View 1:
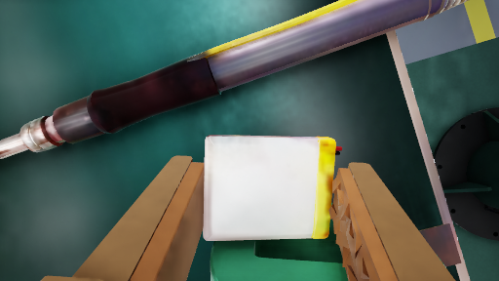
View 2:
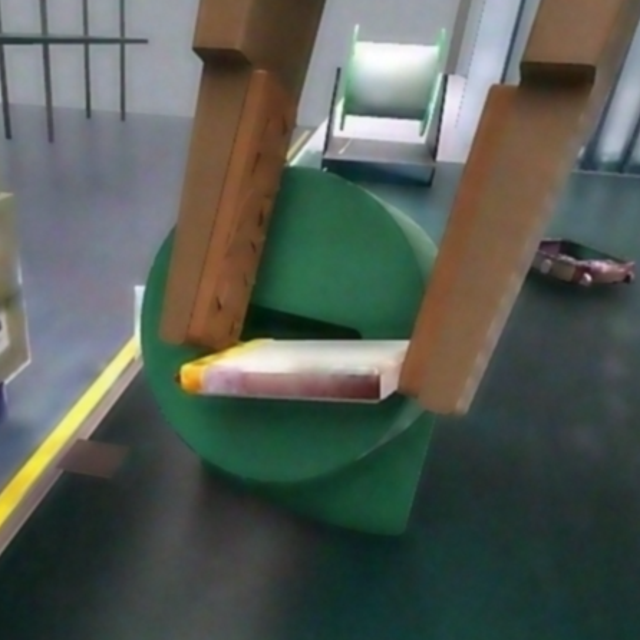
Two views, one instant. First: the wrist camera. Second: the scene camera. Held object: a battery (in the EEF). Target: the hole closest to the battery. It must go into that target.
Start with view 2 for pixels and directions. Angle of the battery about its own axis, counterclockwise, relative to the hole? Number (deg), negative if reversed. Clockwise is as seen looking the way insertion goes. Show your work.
Across its leading end, its midline runs from (336, 337) to (337, 365)
Matched to the hole, that would run from (339, 337) to (334, 364)
So it's rolled about 13° counterclockwise
Answer: +13
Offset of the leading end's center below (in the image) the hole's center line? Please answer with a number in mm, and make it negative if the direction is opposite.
+3.4
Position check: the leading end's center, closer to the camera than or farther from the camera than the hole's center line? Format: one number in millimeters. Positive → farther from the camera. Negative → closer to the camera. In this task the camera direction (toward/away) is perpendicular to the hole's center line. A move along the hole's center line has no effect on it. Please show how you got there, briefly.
View 2: leading end at (336, 351), hole at (266, 333)
View 1: leading end at (266, 238), hole at (324, 250)
Let g be the gap along the axis, d the offset away from view 2's camera, and s the offset downward in view 2
s ≈ 3.4 mm
In view 2 it looks -10.2 mm out along the axis: 0.39 g + 0.92 d - 0.04 s = -10.2
In view 1 it looks 0.6 mm out along the axis: 0.83 g + 0.26 d + 0.49 s = 0.6
Solving: g = 2.5 mm, d = -12.0 mm
Answer: -12.0
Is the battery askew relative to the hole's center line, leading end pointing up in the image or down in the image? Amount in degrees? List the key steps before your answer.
Leading end at (336, 351)
20 mm back along its center line: (279, 390)
If it were straight, that would be at (285, 357)
The difference has a component of 33.4 px down in the image
At about 8.19 px/mm, that's 33.4 / 8.19 = 4.1 mm
Its back end leans asin(4.1 / 20) = 12° that way, so its leading end points up in the image
Answer: up, 12 deg
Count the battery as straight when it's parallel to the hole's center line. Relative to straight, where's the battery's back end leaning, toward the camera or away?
It's leaning away from the camera.
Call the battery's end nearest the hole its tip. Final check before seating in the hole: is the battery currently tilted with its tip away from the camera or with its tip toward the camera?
It is tilted with its tip 3° toward the camera.
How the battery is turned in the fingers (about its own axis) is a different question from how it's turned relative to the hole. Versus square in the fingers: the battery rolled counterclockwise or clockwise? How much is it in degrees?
counterclockwise, 13 deg
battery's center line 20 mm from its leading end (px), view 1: (269, 145)
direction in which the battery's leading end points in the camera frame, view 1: [-0.03, 1.00, 0.06]
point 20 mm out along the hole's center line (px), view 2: (207, 335)
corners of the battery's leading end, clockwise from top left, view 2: (252, 337), (431, 336), (431, 366), (254, 363)
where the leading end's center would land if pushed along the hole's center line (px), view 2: (341, 350)
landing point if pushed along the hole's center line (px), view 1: (266, 247)
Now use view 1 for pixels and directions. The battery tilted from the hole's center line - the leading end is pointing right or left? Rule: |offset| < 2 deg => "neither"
neither
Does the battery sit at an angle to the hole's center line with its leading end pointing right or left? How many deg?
right, 1 deg
